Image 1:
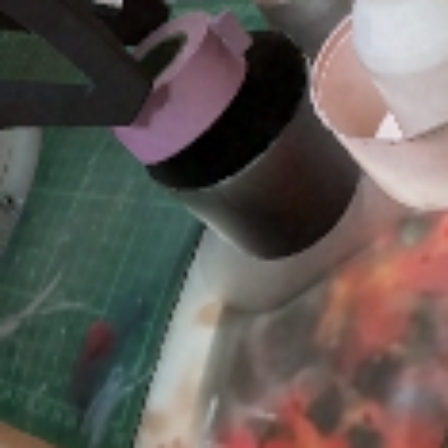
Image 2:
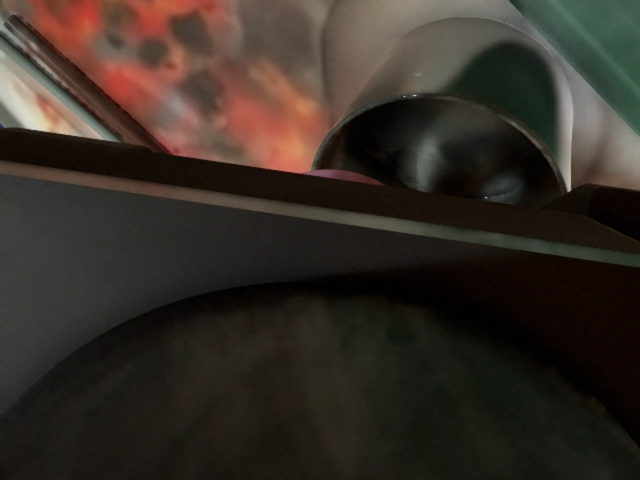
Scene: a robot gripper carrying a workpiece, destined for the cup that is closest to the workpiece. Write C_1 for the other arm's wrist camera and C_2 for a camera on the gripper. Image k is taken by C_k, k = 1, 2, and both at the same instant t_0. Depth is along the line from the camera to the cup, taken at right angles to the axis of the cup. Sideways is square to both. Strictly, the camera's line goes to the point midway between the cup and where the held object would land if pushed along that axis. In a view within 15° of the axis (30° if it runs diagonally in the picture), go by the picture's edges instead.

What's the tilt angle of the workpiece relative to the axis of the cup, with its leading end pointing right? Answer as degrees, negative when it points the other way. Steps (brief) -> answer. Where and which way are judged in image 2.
Leading end at [337, 248]
10 mm back along its center line: [334, 274]
If it were straight, that would be at [324, 276]
The difference has a component of 8.6 px right
At about 4.53 px/mm, that's 8.6 / 4.53 = 1.9 mm
Its tail end leans asin(1.9 / 10) = 11° that way, so its leading end points left
Answer: -11

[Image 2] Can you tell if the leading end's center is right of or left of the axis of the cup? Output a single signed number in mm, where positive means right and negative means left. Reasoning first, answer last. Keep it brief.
Leading end at [337, 248], cup at [432, 213]
Gap along the axis ≈ 21.7 mm
Pushed straight in, it lands at [361, 197]
Its miss has a component of 71.7 px left
Scale that way ≈ 4.0 px/mm
Offset = 71.7 / 4.0 = 17.9 mm
Answer: -17.9

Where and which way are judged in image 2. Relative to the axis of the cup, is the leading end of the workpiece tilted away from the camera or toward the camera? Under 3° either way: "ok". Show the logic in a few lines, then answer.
Leading end at [337, 248]
10 mm back along its center line: [334, 274]
If it were straight, that would be at [324, 276]
The difference has a component of 4.5 px toward the camera
At about 3.29 px/mm, that's 4.5 / 3.29 = 1.4 mm
Its tail end leans asin(1.4 / 10) = 8° that way, so its leading end points away from the camera
Answer: away
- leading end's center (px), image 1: [189, 105]
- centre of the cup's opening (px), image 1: [220, 105]
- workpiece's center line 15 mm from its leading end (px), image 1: [159, 70]
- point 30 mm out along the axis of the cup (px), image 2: [406, 291]
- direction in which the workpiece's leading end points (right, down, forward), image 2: [0.09, -0.55, 0.83]
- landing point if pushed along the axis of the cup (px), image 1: [225, 145]
